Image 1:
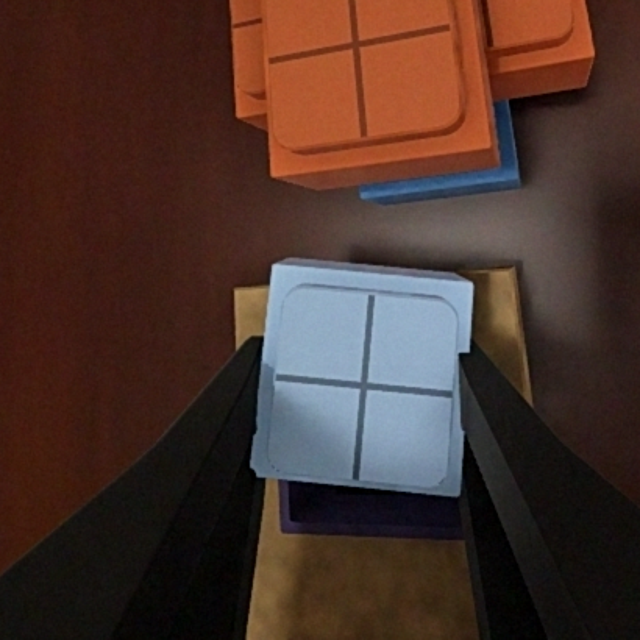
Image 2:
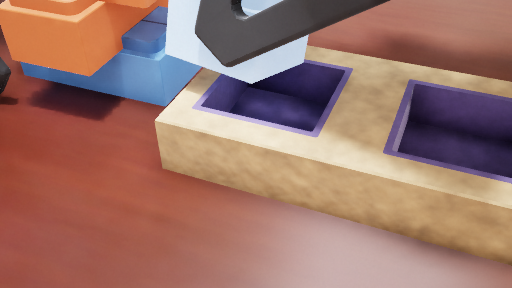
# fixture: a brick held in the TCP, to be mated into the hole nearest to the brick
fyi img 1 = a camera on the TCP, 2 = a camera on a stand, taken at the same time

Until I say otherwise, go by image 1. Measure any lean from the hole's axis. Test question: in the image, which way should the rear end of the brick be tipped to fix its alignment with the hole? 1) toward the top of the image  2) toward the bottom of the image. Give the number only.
1

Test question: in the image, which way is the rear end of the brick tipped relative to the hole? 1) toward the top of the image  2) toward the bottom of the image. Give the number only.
2

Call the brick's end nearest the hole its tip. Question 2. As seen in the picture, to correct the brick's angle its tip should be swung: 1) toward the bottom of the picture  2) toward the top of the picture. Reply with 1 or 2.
1

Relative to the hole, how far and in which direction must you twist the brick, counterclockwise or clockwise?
Twist it 10° counterclockwise.

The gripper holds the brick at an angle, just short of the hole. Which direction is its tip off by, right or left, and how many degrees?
Left, 16 degrees

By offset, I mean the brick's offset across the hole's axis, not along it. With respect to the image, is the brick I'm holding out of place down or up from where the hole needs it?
up

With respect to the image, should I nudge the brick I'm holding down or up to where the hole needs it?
down
